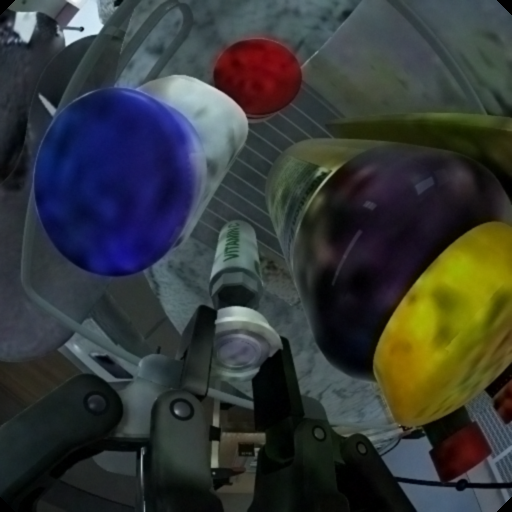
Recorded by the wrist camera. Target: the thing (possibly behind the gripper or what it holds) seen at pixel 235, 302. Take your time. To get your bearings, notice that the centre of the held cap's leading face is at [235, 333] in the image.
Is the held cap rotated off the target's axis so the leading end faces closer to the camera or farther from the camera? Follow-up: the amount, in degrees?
farther, 4°
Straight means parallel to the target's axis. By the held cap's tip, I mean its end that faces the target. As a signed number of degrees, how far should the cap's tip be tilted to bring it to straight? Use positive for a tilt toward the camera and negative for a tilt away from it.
+4°
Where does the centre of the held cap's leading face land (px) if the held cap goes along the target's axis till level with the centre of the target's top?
[236, 304]
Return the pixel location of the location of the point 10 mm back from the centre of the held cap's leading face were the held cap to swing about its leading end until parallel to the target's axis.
[235, 351]
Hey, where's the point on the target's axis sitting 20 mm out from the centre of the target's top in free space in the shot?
[235, 331]
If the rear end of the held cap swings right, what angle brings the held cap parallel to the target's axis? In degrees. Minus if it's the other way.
-2
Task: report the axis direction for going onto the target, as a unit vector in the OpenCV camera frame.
[-0.06, -0.45, 0.89]
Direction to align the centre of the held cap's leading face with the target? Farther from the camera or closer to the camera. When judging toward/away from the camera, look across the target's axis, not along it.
closer
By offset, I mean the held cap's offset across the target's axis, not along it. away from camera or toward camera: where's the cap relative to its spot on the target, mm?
away from camera, 1.5 mm
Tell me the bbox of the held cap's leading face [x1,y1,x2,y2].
[201, 305, 270, 356]
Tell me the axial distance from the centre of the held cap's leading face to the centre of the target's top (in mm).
19.2 mm
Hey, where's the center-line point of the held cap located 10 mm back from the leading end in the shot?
[236, 350]
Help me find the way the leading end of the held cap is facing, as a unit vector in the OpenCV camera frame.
[-0.09, -0.39, 0.91]
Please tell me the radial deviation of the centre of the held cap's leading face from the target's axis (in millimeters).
1.6 mm
